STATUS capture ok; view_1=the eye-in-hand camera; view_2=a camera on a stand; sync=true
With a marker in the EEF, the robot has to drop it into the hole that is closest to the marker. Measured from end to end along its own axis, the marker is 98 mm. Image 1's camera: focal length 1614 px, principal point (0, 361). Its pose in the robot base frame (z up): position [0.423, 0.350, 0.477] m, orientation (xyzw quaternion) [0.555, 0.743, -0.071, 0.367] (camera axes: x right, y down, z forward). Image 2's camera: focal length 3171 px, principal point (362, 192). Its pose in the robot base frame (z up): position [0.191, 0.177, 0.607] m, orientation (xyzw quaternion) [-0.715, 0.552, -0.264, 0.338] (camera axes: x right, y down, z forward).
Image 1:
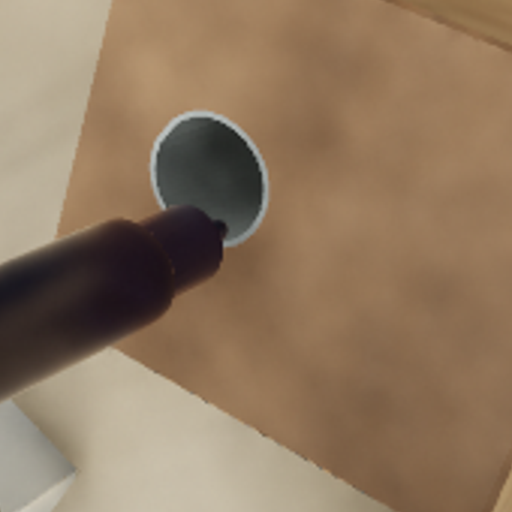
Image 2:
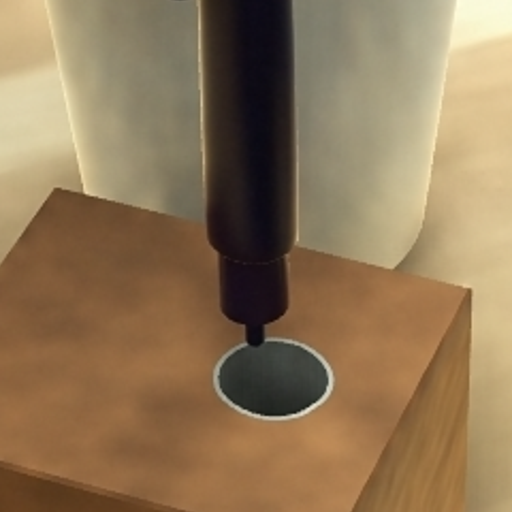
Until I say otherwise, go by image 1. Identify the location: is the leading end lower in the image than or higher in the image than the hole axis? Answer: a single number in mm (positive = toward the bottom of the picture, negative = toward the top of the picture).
5.7
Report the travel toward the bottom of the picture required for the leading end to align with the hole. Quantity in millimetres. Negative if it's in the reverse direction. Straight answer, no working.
-5.7
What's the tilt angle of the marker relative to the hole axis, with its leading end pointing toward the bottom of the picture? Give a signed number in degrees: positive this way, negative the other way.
-1
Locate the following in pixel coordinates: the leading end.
(222, 227)
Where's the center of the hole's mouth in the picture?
(208, 180)
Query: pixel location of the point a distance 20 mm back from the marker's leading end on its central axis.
(124, 275)
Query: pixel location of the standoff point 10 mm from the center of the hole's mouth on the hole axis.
(160, 199)
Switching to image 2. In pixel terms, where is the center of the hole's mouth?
(273, 378)
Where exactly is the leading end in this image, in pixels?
(255, 345)
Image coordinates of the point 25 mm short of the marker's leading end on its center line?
(250, 199)
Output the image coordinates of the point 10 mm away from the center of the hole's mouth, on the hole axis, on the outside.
(272, 321)
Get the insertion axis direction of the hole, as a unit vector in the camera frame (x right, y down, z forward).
[0.00, 0.77, 0.63]
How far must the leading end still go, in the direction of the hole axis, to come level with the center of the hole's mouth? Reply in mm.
1.3 mm
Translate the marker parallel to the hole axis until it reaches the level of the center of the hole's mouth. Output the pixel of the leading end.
(255, 352)
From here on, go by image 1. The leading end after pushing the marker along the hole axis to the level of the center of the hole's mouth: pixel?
(228, 224)
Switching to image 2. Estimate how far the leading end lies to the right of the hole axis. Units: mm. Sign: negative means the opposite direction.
-2.3
